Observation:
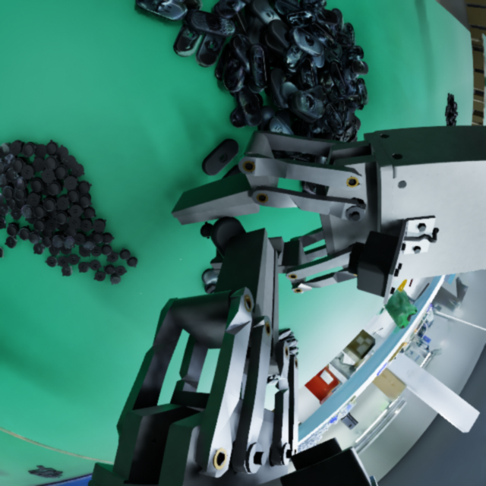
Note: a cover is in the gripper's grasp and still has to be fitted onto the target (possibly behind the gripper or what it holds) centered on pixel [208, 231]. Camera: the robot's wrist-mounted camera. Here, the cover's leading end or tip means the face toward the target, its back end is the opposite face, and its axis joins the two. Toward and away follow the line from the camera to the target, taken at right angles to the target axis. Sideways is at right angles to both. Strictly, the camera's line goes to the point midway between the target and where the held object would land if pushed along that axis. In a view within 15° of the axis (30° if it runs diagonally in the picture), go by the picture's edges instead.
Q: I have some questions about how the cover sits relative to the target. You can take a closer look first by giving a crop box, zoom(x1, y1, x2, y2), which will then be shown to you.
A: zoom(180, 180, 290, 290)
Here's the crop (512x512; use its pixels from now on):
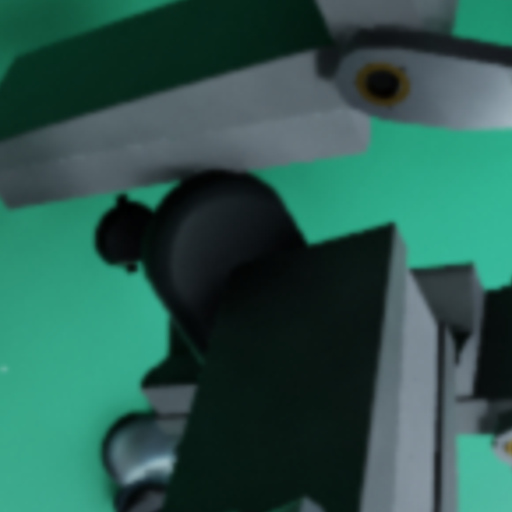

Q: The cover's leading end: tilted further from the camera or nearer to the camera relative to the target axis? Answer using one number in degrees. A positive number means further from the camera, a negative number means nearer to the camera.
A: +5

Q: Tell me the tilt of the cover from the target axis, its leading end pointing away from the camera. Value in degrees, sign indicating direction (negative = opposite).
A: +5
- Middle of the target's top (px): (132, 239)
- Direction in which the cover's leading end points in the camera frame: [-0.49, -0.38, 0.78]
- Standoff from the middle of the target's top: 34.8 mm
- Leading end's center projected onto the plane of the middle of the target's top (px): (143, 214)
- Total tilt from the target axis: 5°
